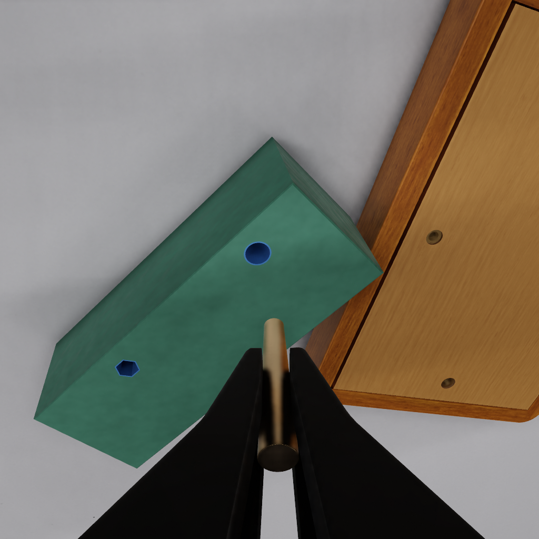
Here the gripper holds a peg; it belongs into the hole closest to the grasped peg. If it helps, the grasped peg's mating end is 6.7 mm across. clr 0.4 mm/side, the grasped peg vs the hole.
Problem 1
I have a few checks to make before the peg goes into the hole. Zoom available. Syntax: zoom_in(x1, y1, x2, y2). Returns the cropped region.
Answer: zoom_in(150, 200, 370, 420)
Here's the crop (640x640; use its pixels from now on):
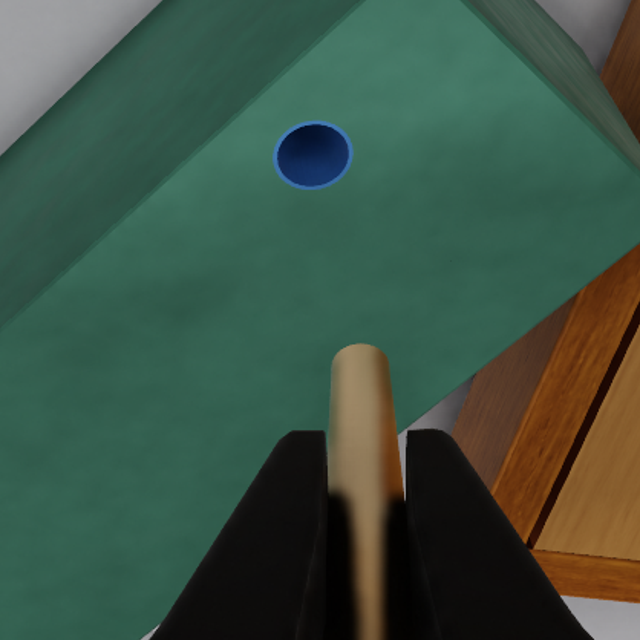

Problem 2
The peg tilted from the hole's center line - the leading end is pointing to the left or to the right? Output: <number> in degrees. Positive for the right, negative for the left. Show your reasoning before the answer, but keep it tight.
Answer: Leading end at [360, 367]
30 mm back along its center line: [368, 626]
If it were straight, that would be at [424, 634]
The difference has a component of 52.1 px to the left
At about 14.29 px/mm, that's 52.1 / 14.29 = 3.6 mm
Its tail end leans asin(3.6 / 30) = 7° that way, so its leading end points to the right
Answer: 7

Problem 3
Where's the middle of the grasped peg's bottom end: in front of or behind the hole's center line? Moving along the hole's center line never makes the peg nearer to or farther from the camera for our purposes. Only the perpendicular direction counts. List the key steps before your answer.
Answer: Leading end at [360, 367], hole at [313, 155]
Gap along the axis ≈ 32.2 mm
Pushed straight in, it lands at [313, 174]
Its miss has a component of 18.2 px away from the viewer
Scale that way ≈ 8.15 px/mm
Offset = 18.2 / 8.15 = 2.2 mm
Answer: Behind

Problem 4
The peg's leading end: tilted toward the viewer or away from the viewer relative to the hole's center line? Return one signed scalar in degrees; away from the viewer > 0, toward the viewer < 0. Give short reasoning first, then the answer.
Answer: Leading end at [360, 367]
30 mm back along its center line: [368, 626]
If it were straight, that would be at [424, 634]
The difference has a component of 18.6 px toward the viewer
At about 9.64 px/mm, that's 18.6 / 9.64 = 1.9 mm
Its tail end leans asin(1.9 / 30) = 4° that way, so its leading end points away from the viewer
Answer: 4

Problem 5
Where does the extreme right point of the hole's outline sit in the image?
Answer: [348, 147]

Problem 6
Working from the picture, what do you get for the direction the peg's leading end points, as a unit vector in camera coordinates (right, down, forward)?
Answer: [-0.01, -0.51, 0.86]
